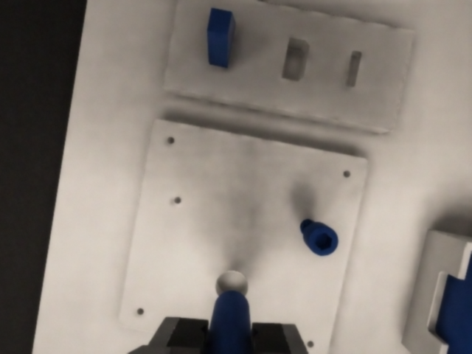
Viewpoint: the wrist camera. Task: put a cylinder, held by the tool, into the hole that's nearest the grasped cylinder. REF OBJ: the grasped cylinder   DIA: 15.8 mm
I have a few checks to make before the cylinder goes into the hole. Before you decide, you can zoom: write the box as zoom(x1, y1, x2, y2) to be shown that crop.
zoom(170, 204, 320, 354)
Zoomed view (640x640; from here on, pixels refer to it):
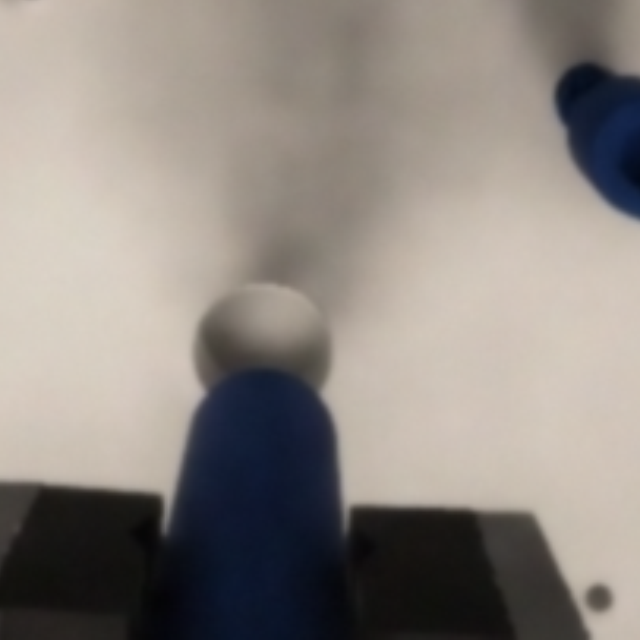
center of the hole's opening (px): [262, 352]
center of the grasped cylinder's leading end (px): [262, 443]
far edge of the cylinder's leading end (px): [258, 522]
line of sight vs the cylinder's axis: 27°
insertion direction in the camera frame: [0.01, -0.04, 1.00]
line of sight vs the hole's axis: 29°
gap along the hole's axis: 13.8 mm
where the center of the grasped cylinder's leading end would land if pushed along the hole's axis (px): [265, 370]
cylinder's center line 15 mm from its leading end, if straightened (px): [257, 551]
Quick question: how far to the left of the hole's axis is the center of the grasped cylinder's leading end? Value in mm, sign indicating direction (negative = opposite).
-0.5
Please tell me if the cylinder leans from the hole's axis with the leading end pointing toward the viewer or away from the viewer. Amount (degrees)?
7° away
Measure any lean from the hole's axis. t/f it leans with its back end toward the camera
true
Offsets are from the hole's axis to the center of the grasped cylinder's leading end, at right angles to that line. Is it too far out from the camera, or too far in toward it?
Too far out from the camera, 2.1 mm.
